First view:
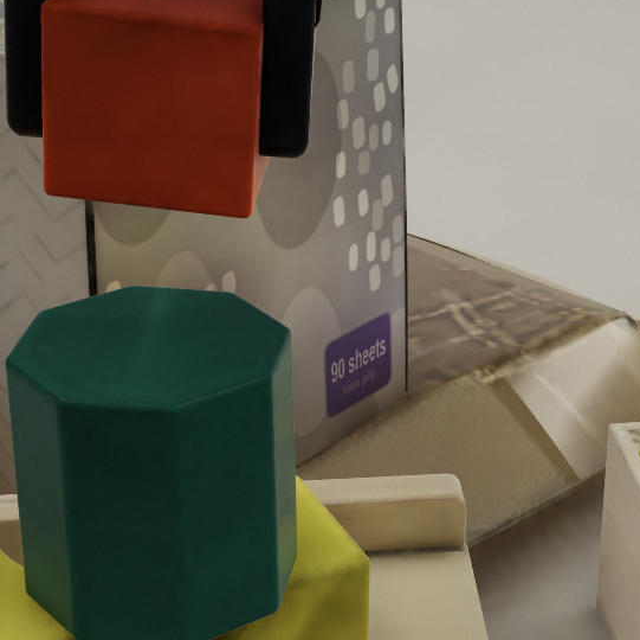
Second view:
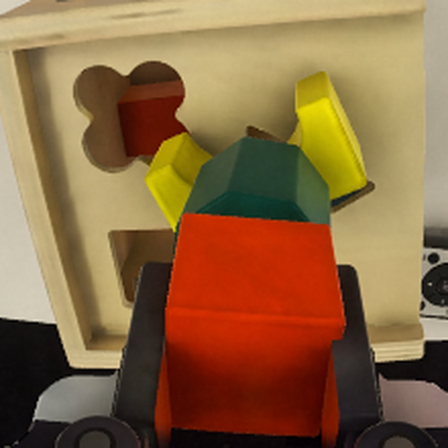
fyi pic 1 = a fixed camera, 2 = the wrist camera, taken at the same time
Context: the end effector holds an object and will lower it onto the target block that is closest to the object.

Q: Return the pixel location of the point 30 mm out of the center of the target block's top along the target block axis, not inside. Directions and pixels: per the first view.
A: (142, 145)
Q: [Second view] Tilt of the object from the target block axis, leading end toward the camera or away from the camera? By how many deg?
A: toward, 4°
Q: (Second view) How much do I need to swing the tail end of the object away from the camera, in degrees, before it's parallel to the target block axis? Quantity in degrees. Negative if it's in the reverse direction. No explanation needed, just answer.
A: -4
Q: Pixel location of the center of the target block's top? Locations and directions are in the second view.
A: (249, 268)
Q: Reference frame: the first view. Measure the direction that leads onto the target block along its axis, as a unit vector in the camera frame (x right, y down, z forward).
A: [-0.06, 0.90, 0.43]
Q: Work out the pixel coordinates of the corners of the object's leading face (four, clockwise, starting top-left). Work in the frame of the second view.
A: (182, 210), (331, 221), (309, 335), (178, 326)
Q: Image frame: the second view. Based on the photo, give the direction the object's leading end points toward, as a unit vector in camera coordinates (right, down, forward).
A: [0.02, -0.45, 0.89]
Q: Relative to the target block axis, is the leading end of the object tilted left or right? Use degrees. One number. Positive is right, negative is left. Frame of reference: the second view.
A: -4
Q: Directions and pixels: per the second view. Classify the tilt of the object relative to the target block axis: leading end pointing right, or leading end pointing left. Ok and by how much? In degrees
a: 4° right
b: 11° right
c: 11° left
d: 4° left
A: d
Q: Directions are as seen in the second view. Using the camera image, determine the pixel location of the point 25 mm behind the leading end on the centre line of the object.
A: (248, 366)
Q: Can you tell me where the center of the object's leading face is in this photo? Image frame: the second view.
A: (250, 277)
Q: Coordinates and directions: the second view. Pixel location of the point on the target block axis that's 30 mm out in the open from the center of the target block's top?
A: (238, 346)
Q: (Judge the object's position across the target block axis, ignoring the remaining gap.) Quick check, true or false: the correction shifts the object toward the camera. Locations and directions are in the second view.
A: False
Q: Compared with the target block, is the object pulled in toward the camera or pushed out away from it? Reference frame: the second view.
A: Pulled in
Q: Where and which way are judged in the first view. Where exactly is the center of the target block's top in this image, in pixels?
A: (150, 340)
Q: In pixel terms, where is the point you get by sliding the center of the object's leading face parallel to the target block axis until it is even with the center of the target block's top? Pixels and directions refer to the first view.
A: (172, 303)
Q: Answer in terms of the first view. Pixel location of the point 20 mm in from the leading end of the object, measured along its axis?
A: (170, 33)
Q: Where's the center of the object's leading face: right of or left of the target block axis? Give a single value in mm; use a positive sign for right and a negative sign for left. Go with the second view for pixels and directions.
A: 0.5
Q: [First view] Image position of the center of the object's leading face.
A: (167, 162)
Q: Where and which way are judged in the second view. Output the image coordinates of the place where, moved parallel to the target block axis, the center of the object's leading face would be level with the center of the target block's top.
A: (257, 224)
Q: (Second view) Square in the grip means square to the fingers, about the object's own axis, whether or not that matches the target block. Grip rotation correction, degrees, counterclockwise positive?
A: +4°
